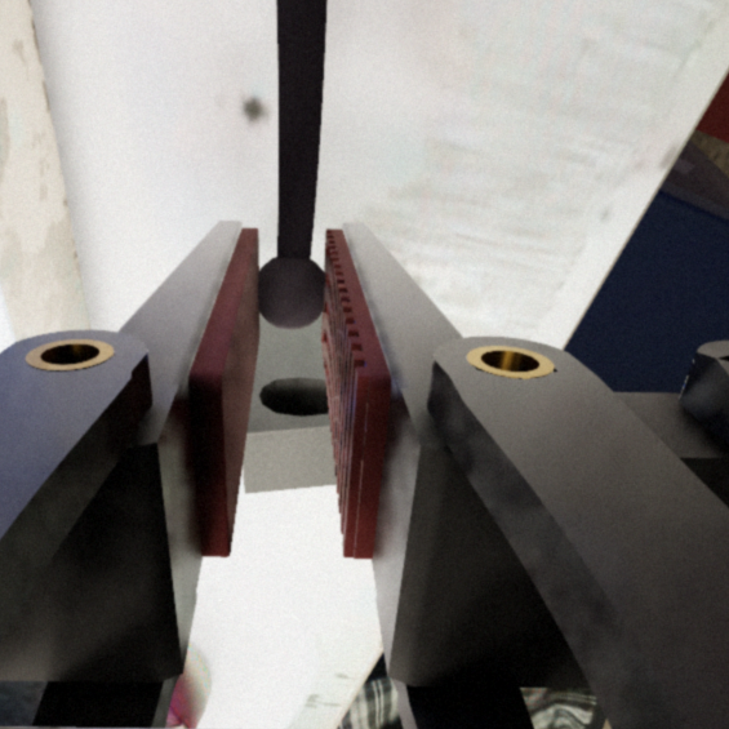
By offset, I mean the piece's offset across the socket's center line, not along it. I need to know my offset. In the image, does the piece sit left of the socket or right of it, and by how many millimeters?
Left of it, 2.4 mm
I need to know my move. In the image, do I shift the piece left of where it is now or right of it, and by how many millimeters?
Right of it, 2.4 mm
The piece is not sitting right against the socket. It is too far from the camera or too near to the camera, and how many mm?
Too near to the camera, by 6.2 mm.
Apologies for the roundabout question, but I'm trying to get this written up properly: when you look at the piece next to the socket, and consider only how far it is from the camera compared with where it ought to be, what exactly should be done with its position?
Move it farther from the camera
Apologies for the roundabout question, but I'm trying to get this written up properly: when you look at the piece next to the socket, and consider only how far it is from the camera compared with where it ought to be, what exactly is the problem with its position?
It's too close to the camera
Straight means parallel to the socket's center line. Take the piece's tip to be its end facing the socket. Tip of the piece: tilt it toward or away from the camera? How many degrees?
Away, 4.6°
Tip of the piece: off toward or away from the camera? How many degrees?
Toward, 4.6°
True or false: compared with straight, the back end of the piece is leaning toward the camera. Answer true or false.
false
